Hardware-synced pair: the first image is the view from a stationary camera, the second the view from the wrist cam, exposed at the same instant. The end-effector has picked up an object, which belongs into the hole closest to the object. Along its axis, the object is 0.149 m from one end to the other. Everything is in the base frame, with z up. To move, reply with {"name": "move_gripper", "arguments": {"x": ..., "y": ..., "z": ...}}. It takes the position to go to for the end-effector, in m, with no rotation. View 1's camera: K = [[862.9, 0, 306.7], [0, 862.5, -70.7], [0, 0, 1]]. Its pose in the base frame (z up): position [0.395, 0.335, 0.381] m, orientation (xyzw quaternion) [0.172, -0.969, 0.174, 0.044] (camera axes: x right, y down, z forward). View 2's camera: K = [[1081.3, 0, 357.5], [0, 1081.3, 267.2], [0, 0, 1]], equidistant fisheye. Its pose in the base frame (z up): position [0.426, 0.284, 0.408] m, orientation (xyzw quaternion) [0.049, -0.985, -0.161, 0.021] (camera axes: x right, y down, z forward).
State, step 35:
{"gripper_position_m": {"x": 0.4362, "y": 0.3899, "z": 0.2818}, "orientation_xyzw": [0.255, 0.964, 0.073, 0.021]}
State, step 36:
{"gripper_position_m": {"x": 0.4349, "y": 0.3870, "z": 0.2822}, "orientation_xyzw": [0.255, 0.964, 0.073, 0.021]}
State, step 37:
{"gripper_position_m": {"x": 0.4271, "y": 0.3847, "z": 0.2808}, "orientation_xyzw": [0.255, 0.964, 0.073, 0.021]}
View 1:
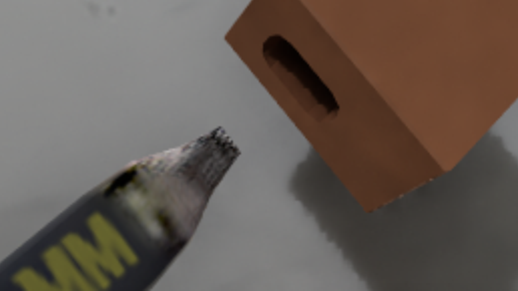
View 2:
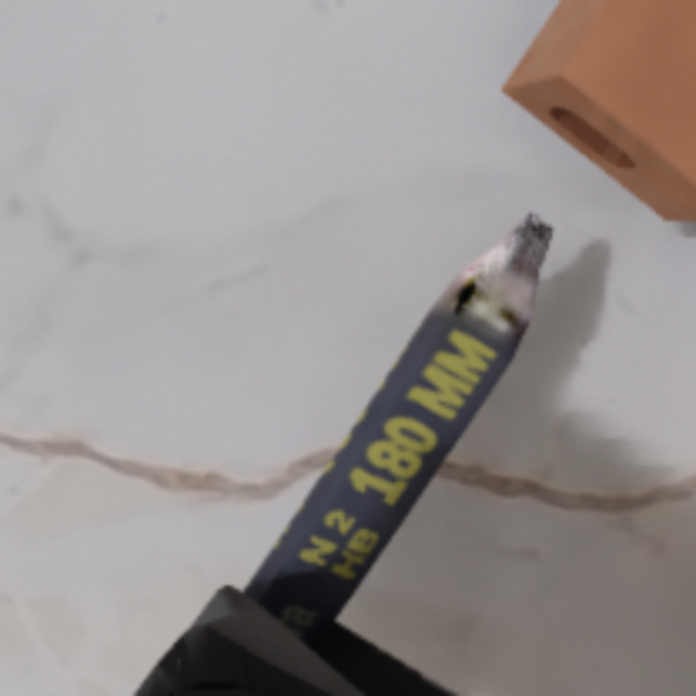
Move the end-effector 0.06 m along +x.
{"name": "move_gripper", "arguments": {"x": 0.4871, "y": 0.3847, "z": 0.2808}}
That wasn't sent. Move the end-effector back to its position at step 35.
{"name": "move_gripper", "arguments": {"x": 0.4362, "y": 0.3899, "z": 0.2818}}
